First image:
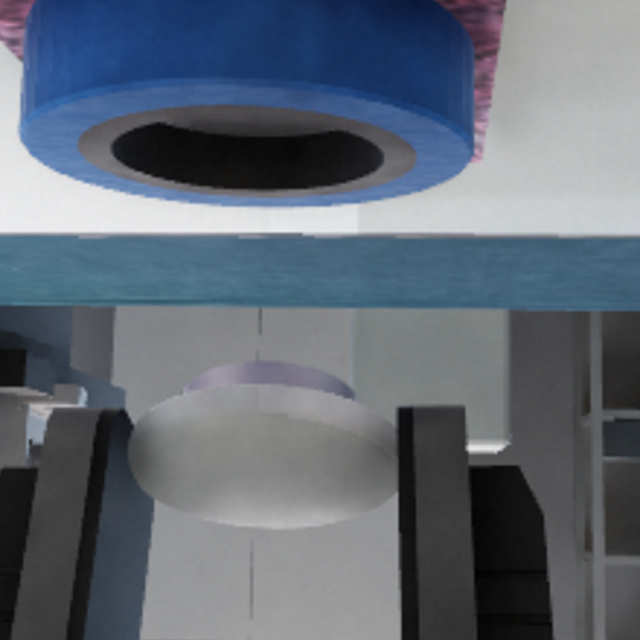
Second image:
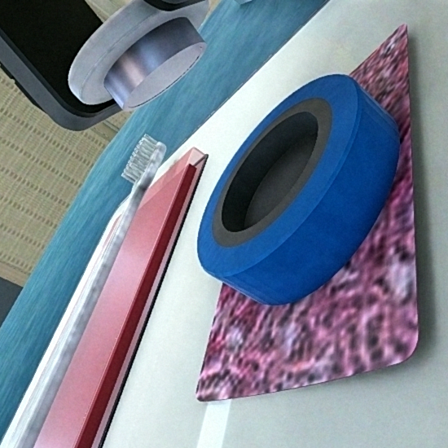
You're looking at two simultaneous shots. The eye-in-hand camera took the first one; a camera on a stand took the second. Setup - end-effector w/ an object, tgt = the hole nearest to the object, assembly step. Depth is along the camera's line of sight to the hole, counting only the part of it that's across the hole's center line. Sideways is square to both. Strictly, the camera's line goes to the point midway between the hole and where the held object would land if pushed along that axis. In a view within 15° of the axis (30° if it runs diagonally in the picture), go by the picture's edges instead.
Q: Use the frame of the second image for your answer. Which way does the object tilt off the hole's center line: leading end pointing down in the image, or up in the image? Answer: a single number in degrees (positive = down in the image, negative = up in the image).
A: 16
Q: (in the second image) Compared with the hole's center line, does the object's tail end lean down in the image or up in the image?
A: up
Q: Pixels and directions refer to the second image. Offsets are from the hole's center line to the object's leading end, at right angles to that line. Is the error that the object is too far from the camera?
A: No
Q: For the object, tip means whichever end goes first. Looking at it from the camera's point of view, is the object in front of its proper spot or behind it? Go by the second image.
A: front
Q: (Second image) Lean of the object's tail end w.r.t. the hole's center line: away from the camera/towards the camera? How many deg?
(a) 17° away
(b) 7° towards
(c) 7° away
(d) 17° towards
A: a
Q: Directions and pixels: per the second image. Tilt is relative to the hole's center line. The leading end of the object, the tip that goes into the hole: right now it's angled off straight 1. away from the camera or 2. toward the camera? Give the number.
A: 2
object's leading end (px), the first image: [269, 404]
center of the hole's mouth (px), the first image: [248, 157]
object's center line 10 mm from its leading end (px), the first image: [265, 491]
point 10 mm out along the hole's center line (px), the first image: [245, 245]
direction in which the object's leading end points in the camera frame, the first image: [0.02, -0.84, 0.54]
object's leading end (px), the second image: [165, 78]
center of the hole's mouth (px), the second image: [265, 170]
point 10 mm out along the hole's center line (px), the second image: [229, 143]
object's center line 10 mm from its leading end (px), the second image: [129, 30]
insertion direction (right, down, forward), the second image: [0.76, 0.50, 0.42]
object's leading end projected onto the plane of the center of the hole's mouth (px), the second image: [275, 163]
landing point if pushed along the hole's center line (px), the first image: [277, 157]
